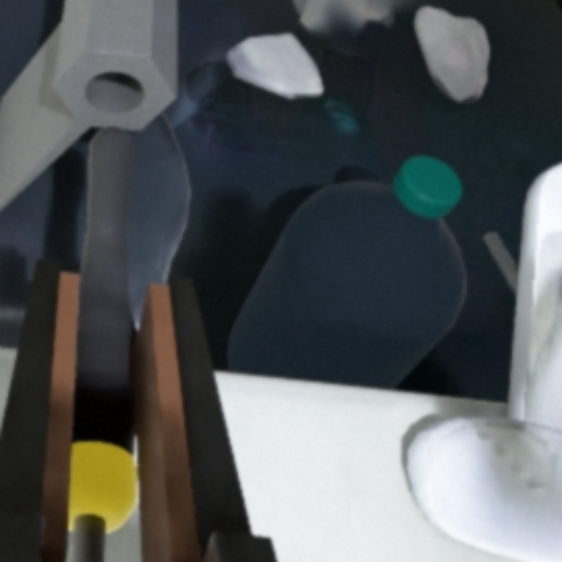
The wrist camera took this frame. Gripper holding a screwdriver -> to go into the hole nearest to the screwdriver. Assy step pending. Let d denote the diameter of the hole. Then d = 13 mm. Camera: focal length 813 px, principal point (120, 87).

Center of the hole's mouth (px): (114, 93)
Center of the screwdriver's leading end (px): (112, 135)
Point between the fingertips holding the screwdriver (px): (106, 314)
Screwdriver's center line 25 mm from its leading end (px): (107, 225)
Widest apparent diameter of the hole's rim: 60 px
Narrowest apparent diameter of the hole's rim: 41 px
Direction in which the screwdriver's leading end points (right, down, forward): [0.03, -0.62, 0.78]
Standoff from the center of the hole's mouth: 12.1 mm
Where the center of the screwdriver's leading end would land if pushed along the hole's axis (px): (115, 93)

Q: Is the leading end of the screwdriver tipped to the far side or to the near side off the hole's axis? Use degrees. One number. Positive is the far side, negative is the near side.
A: 7

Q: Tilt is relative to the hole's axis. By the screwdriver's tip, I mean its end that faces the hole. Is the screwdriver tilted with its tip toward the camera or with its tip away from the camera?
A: It's tilted 7° with its tip away from the camera.
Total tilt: 7 deg
